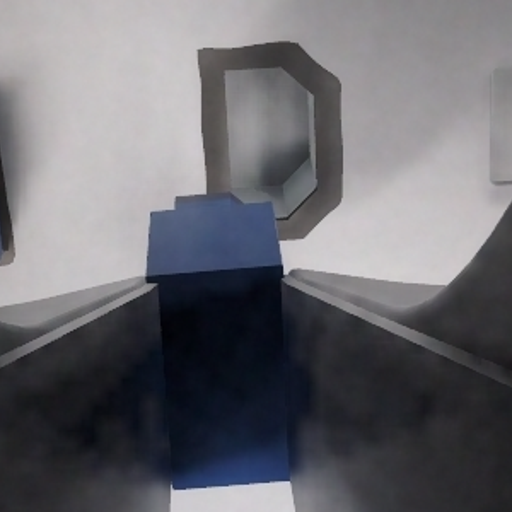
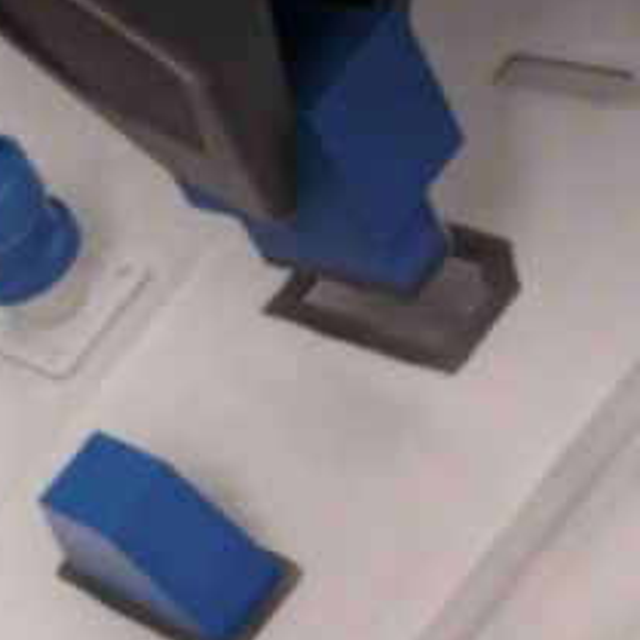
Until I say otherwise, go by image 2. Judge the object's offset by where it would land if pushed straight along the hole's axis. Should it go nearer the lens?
No
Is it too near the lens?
Yes
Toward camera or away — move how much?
9.9 mm away from the camera.
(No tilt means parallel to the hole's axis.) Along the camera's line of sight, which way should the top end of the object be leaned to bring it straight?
Toward the camera
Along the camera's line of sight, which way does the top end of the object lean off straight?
Away from the camera
